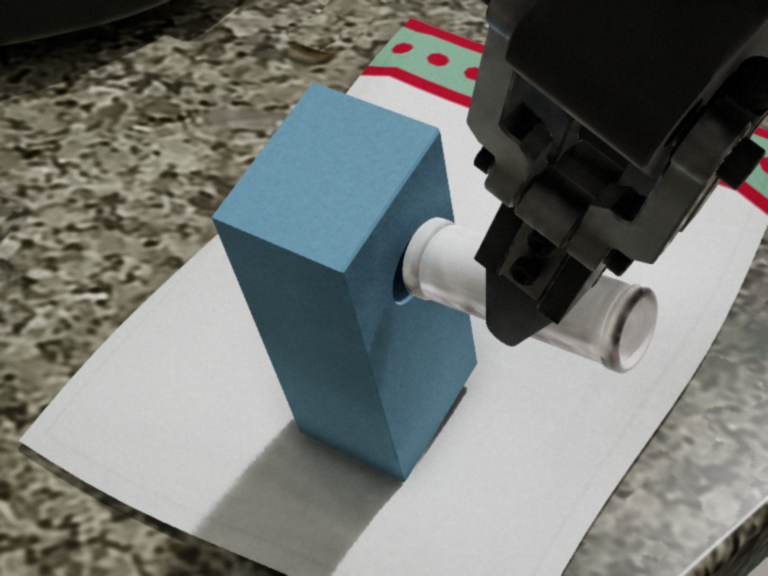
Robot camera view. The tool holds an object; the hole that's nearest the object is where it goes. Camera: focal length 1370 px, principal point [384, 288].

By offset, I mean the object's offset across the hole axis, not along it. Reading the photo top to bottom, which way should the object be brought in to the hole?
Toward the bottom

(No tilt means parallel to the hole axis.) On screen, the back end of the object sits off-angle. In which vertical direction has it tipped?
Up

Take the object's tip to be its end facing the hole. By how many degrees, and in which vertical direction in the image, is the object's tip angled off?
2° down

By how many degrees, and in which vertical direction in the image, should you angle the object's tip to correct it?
2° up

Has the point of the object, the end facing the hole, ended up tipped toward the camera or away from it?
Away from it

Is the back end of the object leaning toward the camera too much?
Yes

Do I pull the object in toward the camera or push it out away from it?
Push it out away from the camera, 3.2 mm.
